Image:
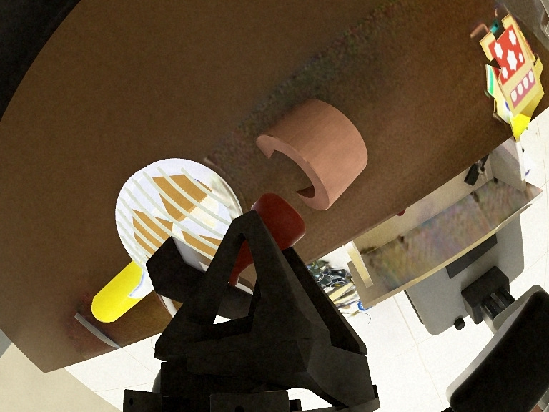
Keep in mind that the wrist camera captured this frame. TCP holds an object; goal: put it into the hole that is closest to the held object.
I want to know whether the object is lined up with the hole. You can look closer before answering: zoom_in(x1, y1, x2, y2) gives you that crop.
zoom_in(190, 130, 400, 340)
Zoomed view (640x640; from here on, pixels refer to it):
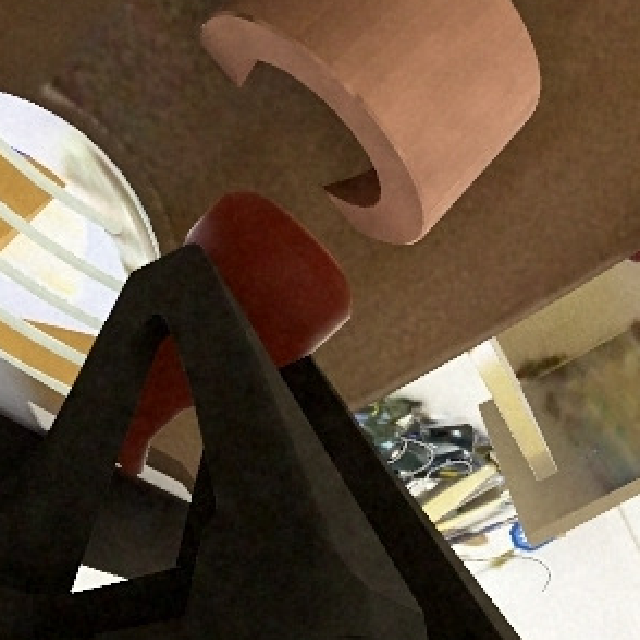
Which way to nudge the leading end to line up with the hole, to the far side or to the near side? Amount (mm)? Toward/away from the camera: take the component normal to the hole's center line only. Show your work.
Leading end at (306, 235), hole at (306, 135)
Gap along the axis ≈ 11.4 mm
Pushed straight in, it lands at (348, 193)
Its miss has a component of 11.0 px to the far side
Scale that way ≈ 1.83 px/mm
Offset = 11.0 / 1.83 = 6.0 mm
So: 6.0 mm to the near side
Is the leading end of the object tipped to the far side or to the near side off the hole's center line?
Near side
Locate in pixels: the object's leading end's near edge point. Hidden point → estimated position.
(314, 232)
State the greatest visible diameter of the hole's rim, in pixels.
195
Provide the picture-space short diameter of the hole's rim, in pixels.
67
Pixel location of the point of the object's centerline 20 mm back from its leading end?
(228, 315)
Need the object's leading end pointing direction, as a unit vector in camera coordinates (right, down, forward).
[0.70, -0.71, 0.06]
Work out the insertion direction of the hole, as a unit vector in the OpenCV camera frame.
[0.69, -0.69, 0.22]
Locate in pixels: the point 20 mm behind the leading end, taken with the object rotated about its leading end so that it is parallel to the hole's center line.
(228, 314)
